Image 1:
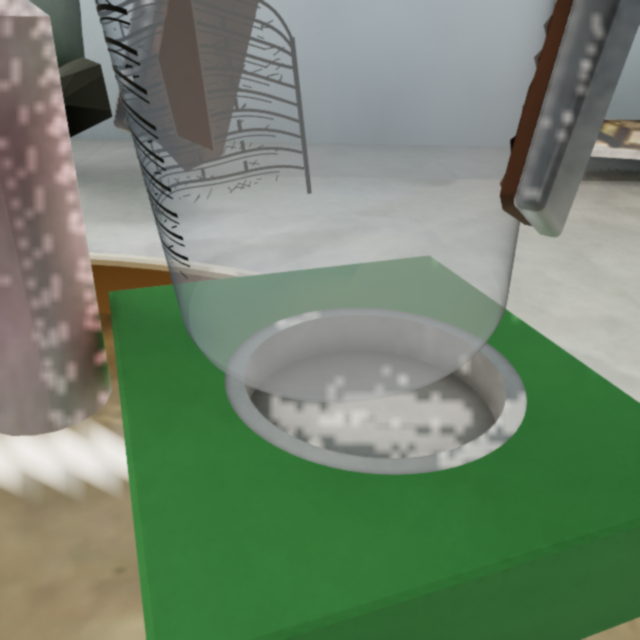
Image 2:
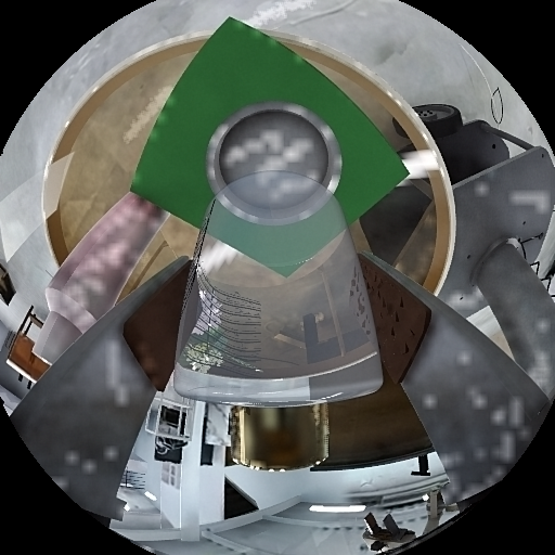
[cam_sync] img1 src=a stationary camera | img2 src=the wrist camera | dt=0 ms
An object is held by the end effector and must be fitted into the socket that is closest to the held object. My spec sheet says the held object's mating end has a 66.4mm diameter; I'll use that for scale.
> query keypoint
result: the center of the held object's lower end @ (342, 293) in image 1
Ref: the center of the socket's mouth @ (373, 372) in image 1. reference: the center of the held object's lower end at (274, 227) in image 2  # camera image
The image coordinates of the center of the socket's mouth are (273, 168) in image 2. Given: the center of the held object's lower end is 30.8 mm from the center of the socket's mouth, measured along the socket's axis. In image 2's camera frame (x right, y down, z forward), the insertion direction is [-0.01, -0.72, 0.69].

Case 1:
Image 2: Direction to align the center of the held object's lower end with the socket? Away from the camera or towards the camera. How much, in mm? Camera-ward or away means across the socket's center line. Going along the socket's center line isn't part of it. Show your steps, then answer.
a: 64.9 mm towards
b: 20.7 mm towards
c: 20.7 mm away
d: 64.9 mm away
Image 2: leading end at (274, 227), socket at (273, 168)
Image 1: leading end at (342, 293), socket at (373, 372)
Let g be the gap along the axis, d the offset away from image 2's camera, and s the offset to the right in image 2
s ≈ 1.1 mm
In image 2 it looks 28.4 mm out along the axis: 0.28 g + 0.96 d - 0.02 s = 28.4
In image 1 it looks 15.9 mm out along the axis: 0.85 g - 0.48 d - 0.23 s = 15.9
Solving: g = 30.7 mm, d = 20.7 mm
Final answer: b
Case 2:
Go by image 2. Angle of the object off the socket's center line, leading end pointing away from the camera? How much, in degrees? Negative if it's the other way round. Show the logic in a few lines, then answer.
If it were straight, the object would be seen about 33° from end-on
It's seen about 45° from end-on
Its tail end leans 45 - 33 = 12° away from the camera, so its leading end points towards the camera
Final answer: -12
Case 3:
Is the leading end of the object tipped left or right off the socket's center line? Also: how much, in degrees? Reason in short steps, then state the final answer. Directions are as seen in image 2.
Leading end at (274, 227)
50 mm back along its center line: (276, 330)
If it were straight, that would be at (273, 317)
The difference has a component of 3.6 px right
At about 3.01 px/mm, that's 3.6 / 3.01 = 1.2 mm
Its tail end leans asin(1.2 / 50) = 1° that way, so its leading end points left
Final answer: 1° left
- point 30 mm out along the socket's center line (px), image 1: (382, 266)
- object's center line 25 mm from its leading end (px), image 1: (336, 185)
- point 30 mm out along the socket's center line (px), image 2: (272, 187)
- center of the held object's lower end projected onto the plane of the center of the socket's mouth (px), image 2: (274, 200)
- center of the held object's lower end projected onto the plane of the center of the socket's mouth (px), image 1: (336, 412)
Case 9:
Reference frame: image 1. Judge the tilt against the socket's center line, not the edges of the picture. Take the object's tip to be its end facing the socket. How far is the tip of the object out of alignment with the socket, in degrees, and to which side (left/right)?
4 degrees, right
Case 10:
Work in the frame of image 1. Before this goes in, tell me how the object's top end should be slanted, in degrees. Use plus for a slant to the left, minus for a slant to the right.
-4°
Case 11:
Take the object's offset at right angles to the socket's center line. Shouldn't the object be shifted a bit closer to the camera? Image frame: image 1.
No
